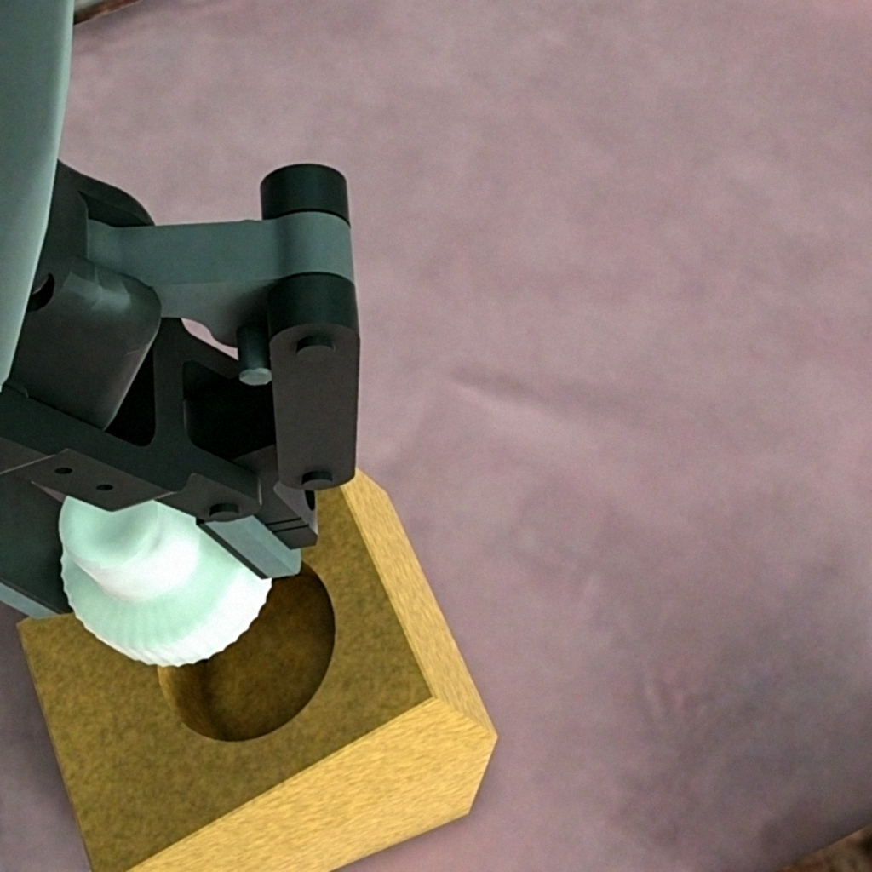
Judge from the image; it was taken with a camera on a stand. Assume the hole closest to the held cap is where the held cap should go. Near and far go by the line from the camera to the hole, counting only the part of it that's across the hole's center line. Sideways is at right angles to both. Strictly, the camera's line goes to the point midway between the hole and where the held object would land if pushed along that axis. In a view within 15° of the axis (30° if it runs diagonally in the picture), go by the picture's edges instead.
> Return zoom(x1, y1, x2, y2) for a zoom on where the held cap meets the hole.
zoom(20, 370, 450, 800)
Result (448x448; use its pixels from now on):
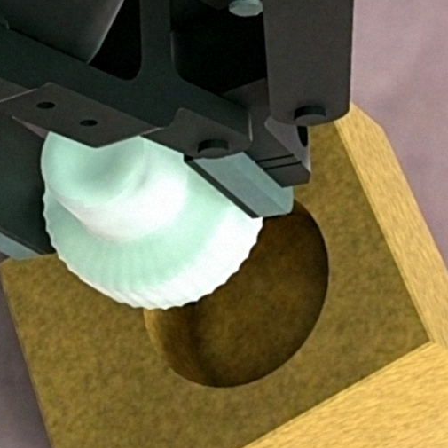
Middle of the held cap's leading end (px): (169, 206)
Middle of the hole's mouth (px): (234, 284)
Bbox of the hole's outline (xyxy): [143, 185, 328, 387]
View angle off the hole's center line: 32 degrees
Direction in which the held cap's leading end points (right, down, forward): [0.27, 0.35, 0.90]
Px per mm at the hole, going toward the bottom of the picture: 5.1
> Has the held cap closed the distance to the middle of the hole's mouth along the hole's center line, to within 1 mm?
No
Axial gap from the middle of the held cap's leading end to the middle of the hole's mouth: 26.3 mm
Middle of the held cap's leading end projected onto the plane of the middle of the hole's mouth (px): (234, 246)
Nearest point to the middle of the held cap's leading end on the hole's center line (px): (168, 247)
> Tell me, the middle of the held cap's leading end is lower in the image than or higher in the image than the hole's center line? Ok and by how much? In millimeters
Higher, 6.5 mm
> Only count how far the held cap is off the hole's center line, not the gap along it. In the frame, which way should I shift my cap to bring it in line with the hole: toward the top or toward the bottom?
bottom
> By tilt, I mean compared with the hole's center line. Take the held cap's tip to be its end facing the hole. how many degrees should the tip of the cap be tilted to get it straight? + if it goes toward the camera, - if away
+6°
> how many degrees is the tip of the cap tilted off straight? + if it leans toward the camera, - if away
-6°
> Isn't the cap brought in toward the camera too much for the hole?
No
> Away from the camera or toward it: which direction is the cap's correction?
Toward the camera.
